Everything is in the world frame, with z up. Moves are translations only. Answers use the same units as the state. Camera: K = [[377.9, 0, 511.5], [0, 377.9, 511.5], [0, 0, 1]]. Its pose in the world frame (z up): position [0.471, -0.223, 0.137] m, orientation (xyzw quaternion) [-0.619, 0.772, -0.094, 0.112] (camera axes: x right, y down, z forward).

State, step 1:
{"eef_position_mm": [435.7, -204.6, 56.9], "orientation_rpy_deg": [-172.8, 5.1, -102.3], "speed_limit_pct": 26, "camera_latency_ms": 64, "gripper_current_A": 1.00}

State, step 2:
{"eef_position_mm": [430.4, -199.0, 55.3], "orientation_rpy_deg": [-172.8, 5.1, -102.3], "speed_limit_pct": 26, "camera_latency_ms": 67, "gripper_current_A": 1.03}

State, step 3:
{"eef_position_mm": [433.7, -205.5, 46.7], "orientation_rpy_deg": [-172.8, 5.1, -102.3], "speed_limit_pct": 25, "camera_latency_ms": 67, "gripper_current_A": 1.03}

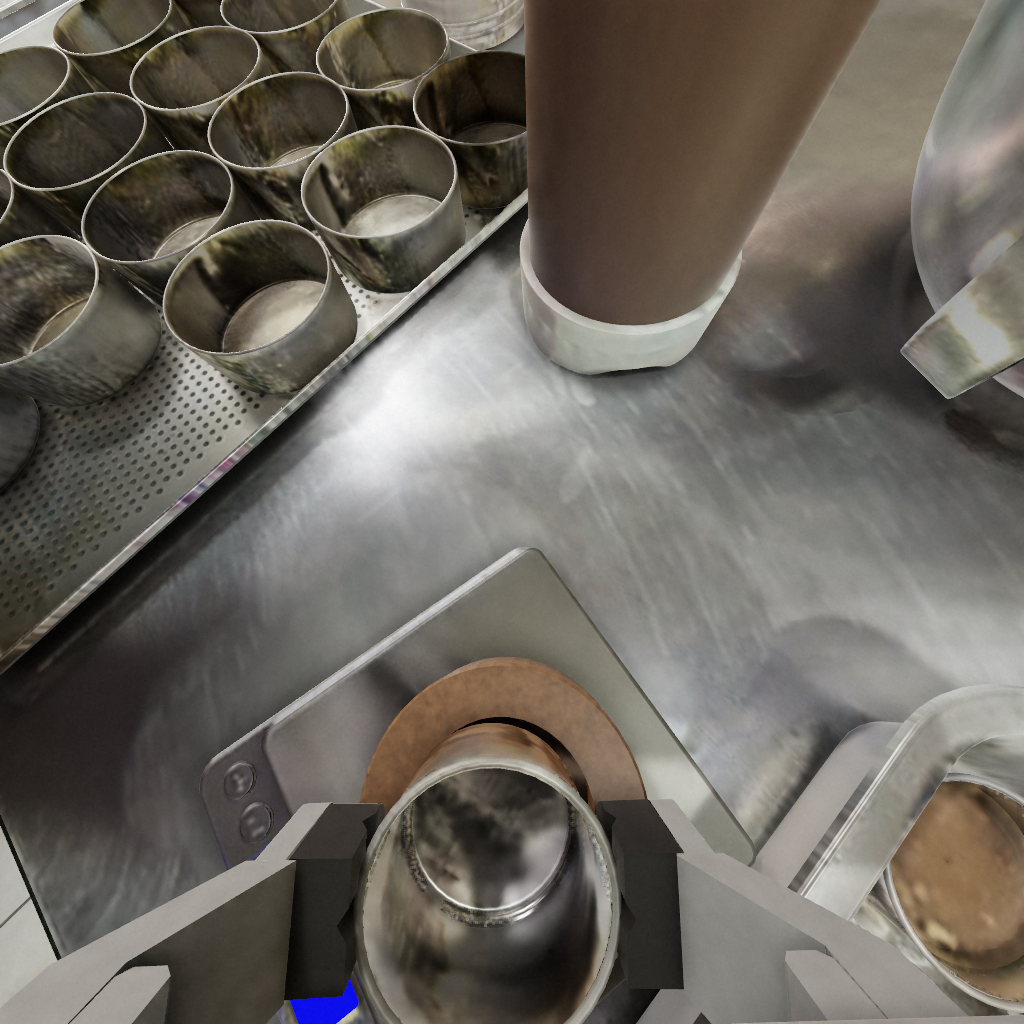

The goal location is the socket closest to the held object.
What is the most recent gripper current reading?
1.03 A
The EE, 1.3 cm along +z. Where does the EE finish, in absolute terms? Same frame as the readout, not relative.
[433.7, -205.5, 59.7]
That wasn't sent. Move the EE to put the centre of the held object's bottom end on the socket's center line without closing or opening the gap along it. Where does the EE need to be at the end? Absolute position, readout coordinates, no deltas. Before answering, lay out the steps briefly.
Now at [433.7, -205.5, 46.7]
Move by [-2.9, -1.4, 0.0]
x: 433.7 - 2.9 = 430.8
y: -205.5 - 1.4 = -206.9
z: 46.7 + 0.0 = 46.7
Answer: [430.8, -206.9, 46.7]
